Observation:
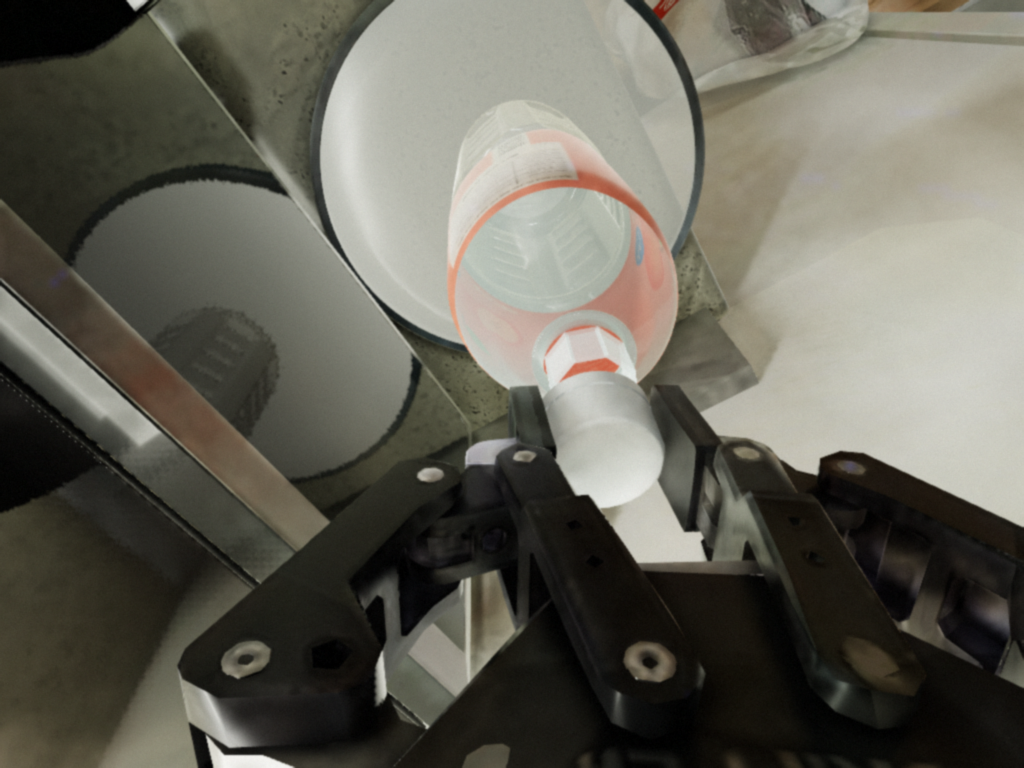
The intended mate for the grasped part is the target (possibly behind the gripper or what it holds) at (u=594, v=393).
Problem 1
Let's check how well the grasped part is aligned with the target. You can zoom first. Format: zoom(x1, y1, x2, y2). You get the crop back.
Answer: zoom(520, 310, 720, 510)
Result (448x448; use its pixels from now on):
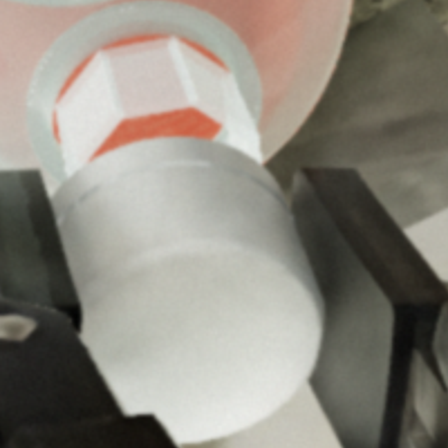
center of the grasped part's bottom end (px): (161, 240)
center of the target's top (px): (166, 187)
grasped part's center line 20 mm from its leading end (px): (192, 354)
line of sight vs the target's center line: 32°
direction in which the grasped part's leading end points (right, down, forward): [-0.07, -0.58, 0.81]
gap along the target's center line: 8.6 mm
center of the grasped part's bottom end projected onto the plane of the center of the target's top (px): (150, 203)
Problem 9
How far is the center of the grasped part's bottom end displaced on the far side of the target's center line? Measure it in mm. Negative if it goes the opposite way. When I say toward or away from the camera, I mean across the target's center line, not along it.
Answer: 1.7
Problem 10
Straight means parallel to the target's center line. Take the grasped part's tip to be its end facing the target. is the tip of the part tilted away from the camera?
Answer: no
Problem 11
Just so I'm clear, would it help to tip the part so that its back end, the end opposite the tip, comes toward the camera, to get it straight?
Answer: Yes
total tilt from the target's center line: 6°
